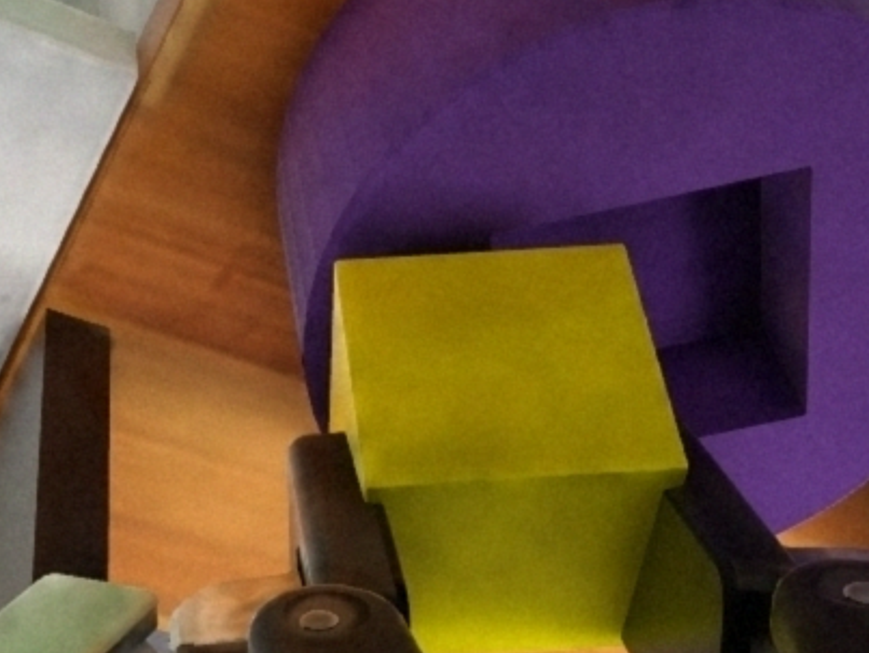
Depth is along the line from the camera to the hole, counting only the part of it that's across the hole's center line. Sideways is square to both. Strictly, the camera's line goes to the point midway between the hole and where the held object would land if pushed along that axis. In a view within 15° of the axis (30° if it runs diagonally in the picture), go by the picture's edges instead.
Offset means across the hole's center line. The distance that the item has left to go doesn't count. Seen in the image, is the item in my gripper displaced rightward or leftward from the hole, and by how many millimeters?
Leftward, 19 mm
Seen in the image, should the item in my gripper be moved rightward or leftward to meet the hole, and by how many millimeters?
Rightward, 19 mm
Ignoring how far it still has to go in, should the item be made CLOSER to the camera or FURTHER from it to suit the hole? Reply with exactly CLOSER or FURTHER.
FURTHER
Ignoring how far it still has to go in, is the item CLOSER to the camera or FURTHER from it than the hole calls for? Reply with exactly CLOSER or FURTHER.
CLOSER
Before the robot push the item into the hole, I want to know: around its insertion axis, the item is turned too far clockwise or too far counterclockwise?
Too far clockwise
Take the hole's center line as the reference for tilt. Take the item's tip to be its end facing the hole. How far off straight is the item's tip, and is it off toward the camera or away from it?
10°, toward the camera
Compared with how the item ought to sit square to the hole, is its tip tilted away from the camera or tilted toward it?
Toward it
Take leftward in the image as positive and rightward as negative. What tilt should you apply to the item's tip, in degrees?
5°
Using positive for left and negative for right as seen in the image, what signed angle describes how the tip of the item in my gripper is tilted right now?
-5°
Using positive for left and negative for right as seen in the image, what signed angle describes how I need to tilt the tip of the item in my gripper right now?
5°
